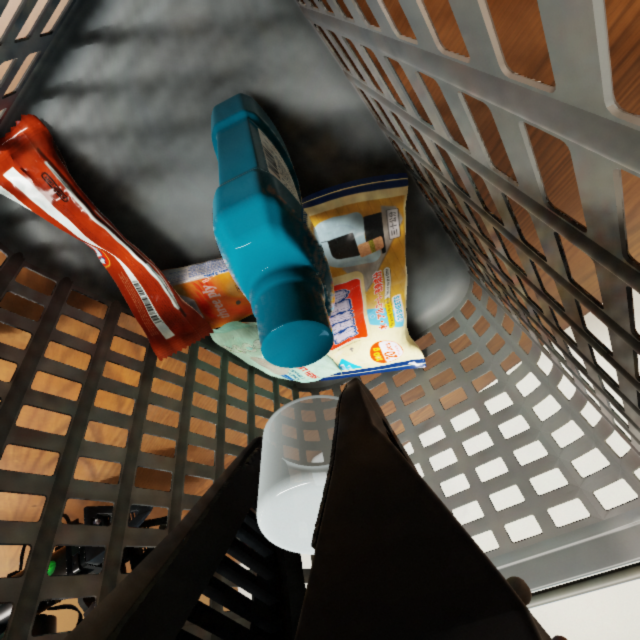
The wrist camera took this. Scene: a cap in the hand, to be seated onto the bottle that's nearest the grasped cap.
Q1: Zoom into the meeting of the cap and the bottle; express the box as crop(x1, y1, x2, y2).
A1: crop(160, 240, 470, 550)
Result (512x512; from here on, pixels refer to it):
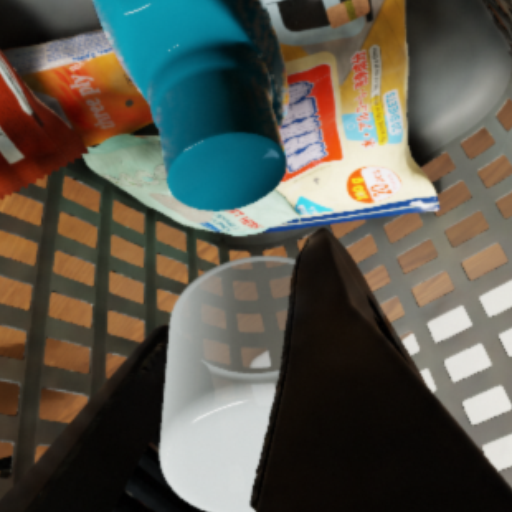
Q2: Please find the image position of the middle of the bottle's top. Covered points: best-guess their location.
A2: (228, 178)
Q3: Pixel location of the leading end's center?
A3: (260, 320)
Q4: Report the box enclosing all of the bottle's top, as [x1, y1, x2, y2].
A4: [167, 136, 287, 215]
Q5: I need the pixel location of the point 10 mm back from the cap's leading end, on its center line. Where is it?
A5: (264, 366)
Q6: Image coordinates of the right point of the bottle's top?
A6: (288, 165)
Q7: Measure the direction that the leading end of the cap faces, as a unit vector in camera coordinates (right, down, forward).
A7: [-0.08, -0.51, 0.86]
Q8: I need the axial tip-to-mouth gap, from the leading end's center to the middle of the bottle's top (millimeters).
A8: 29.7
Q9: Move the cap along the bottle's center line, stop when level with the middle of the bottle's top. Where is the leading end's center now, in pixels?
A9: (232, 194)
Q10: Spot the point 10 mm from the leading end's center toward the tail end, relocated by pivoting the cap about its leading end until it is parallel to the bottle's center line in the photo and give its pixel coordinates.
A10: (271, 374)
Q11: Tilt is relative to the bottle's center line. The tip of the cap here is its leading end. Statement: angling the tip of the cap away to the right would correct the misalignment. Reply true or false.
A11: false
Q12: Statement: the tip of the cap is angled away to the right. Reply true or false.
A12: true
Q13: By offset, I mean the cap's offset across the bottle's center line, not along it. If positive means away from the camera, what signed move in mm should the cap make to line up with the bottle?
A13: -5.8 mm
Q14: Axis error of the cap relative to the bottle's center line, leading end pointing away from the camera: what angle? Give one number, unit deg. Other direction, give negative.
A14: 17
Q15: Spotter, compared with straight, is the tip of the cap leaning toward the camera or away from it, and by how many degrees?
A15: Away from the camera, 17°
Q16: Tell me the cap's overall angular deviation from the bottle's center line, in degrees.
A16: 18
